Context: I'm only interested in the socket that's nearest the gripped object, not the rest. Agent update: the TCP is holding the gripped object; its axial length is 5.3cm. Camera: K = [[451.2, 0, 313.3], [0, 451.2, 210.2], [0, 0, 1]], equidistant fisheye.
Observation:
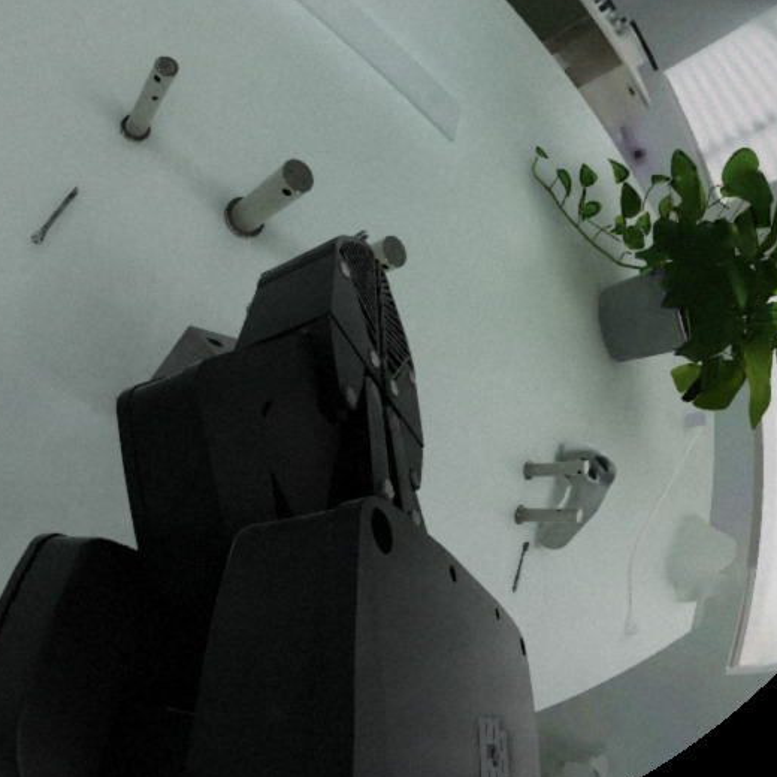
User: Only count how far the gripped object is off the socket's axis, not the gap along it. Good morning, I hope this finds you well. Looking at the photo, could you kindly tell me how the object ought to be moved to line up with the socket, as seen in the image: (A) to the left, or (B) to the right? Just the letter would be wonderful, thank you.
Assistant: A
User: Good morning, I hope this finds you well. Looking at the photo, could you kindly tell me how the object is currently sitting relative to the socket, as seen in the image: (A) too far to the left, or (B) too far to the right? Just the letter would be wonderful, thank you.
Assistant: B
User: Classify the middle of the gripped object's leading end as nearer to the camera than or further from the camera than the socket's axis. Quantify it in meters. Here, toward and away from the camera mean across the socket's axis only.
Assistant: nearer, 0.0048 m
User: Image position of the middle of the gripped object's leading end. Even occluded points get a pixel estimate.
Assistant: (247, 314)
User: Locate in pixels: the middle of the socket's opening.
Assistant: (215, 342)
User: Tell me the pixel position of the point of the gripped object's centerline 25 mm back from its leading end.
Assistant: (303, 277)
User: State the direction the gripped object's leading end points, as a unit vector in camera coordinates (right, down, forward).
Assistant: [-0.83, 0.55, -0.07]
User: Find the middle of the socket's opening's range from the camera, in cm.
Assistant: 17.7 cm
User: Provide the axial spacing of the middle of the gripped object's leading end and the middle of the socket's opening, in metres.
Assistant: 0.0175 m
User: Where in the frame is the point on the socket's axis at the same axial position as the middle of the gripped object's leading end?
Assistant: (241, 307)
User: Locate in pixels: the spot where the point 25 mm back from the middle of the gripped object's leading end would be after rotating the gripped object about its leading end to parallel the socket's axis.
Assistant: (287, 260)
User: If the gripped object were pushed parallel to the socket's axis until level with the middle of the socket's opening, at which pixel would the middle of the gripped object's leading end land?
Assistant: (220, 350)
